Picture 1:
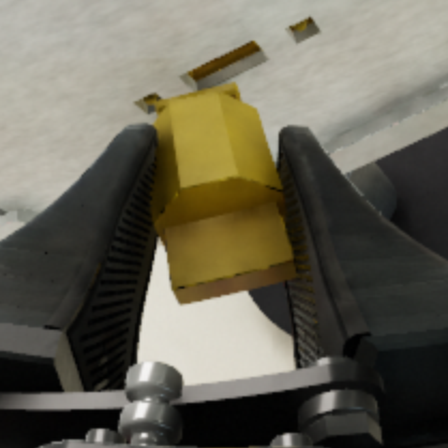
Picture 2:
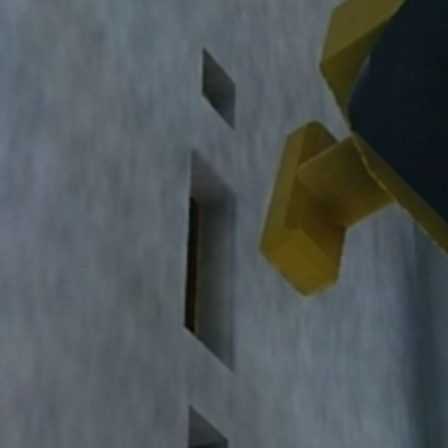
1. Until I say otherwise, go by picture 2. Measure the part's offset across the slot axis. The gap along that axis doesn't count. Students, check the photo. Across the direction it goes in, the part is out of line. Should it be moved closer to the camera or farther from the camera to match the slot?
Farther

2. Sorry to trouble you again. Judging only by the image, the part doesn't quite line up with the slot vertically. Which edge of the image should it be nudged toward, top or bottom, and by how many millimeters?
Bottom, 1.6 mm

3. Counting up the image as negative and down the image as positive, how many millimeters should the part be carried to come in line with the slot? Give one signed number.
+1.6 mm

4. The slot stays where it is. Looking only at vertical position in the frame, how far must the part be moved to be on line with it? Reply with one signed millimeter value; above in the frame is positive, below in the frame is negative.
-1.6 mm

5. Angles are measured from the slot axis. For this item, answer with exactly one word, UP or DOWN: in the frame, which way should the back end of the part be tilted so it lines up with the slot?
DOWN

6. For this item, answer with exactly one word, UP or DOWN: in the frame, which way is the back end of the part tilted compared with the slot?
UP

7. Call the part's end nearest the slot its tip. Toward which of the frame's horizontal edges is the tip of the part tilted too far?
Toward the bottom edge

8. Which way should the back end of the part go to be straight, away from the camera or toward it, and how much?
Away from the camera, 5 degrees.

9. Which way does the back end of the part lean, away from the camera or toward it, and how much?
Toward the camera, 5 degrees.

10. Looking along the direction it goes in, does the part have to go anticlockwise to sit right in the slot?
Yes

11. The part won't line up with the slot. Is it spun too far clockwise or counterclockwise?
It's spun 21° too far clockwise.

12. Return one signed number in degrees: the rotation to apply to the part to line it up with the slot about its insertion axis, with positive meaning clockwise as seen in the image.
-21
